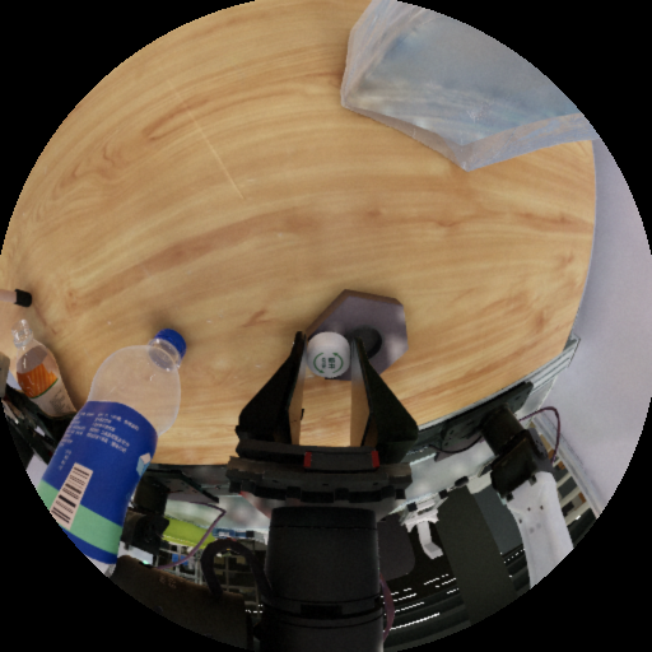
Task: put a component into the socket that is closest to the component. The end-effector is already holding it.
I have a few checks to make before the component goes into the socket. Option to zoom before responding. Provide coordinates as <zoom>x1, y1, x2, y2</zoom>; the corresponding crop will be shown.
<zoom>230, 260, 430, 460</zoom>
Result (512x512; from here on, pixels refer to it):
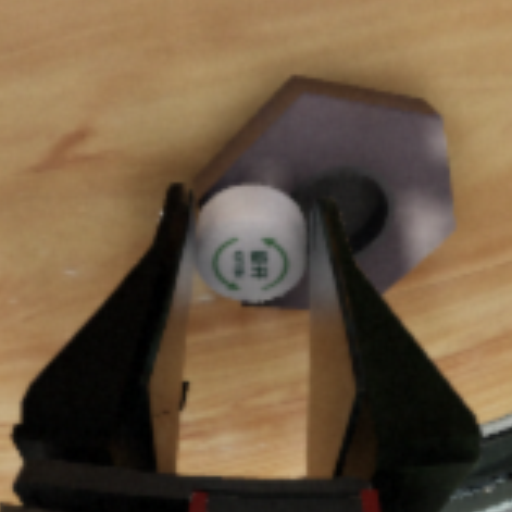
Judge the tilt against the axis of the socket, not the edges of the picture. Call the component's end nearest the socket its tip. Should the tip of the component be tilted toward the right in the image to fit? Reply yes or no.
no
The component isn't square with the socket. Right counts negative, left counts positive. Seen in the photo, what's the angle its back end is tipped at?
10.0°
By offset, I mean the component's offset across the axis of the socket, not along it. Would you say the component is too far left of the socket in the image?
Yes
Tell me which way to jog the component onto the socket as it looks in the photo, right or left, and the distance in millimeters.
Right, 25 millimeters
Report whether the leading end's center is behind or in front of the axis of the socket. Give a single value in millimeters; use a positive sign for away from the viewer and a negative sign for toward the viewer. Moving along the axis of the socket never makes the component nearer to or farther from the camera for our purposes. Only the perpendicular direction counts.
-11
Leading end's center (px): (251, 228)
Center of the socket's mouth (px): (338, 219)
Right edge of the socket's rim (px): (387, 199)
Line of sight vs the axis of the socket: 38.8 degrees
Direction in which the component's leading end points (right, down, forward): [0.02, -0.54, 0.84]
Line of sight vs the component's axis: 38.4 degrees
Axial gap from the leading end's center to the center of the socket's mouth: 4 mm
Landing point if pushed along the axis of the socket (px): (248, 220)
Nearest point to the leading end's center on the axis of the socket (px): (342, 226)
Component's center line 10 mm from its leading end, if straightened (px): (256, 250)
